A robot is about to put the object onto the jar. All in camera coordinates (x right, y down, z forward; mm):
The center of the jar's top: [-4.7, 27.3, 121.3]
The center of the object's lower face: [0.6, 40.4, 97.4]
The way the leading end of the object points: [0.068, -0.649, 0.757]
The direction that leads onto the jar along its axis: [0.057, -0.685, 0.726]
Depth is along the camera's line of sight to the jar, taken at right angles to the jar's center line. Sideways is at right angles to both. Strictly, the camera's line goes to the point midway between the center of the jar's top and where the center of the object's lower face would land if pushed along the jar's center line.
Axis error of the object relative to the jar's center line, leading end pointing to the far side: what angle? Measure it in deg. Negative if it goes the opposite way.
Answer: 2.7
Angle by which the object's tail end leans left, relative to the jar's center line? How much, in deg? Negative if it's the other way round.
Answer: 0.7
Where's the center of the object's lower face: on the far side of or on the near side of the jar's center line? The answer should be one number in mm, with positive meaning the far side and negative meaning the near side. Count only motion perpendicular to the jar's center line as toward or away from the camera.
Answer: -7
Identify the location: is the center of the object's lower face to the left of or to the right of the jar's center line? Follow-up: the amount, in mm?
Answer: right, 6 mm
